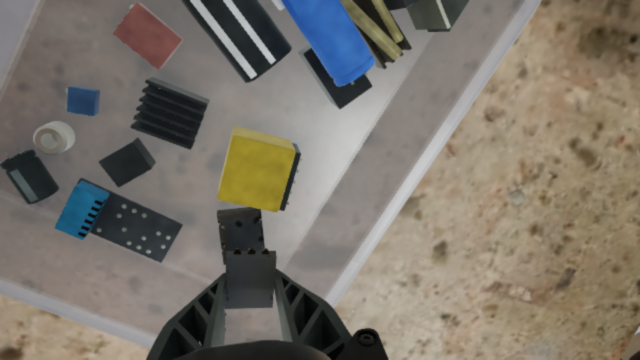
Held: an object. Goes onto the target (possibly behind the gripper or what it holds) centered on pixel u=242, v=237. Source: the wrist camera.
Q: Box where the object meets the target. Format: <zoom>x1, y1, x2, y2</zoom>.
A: <zoom>150, 170, 320, 340</zoom>
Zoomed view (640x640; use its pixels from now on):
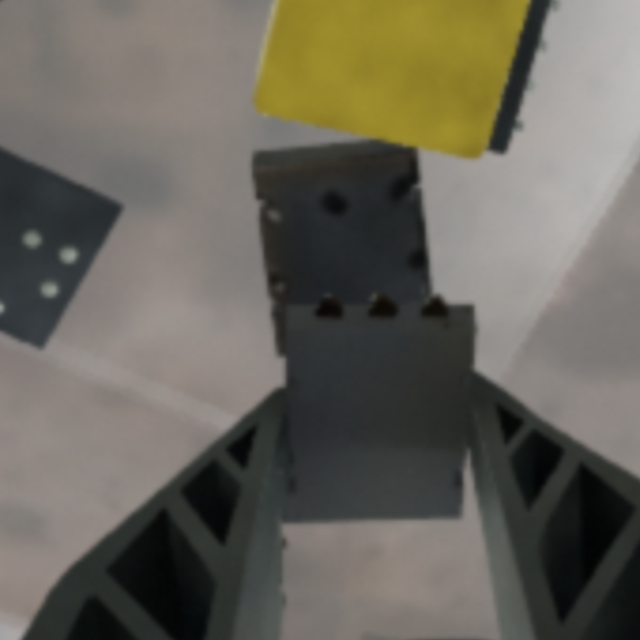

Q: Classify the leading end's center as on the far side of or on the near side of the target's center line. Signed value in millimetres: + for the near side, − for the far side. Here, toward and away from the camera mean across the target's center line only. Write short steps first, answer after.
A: Leading end at (376, 400), target at (346, 255)
Gap along the axis ≈ 22.6 mm
Pushed straight on, it lands at (375, 304)
Its miss has a component of 49.9 px to the far side
Scale that way ≈ 7.46 px/mm
Offset = 49.9 / 7.46 = 6.7 mm
=> -6.7

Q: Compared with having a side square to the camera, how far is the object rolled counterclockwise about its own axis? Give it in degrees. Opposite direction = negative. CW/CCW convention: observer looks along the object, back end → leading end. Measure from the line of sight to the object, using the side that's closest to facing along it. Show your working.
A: Across its leading end, its midline runs from (285, 402) to (466, 399)
Square to the camera, that would run from (285, 406) to (466, 394)
So it's rolled about 4° clockwise
=> -4

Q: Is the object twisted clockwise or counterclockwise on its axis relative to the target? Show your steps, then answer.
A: Across its leading end, its midline runs from (285, 402) to (466, 399)
Matched to the target, that would run from (286, 412) to (465, 389)
So it's rolled about 8° clockwise
=> Clockwise

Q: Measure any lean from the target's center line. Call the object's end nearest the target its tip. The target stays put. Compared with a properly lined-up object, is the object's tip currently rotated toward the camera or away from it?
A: The tip is rotated 7° toward the camera.

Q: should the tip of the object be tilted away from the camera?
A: yes

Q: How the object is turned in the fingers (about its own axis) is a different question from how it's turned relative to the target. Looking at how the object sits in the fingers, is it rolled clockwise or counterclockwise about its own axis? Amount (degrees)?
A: 6° clockwise

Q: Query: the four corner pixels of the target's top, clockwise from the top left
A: (249, 165), (418, 148), (438, 340), (275, 359)

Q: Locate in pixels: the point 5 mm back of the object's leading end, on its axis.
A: (377, 429)

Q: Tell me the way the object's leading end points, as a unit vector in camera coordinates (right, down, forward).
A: [-0.16, -0.43, 0.89]
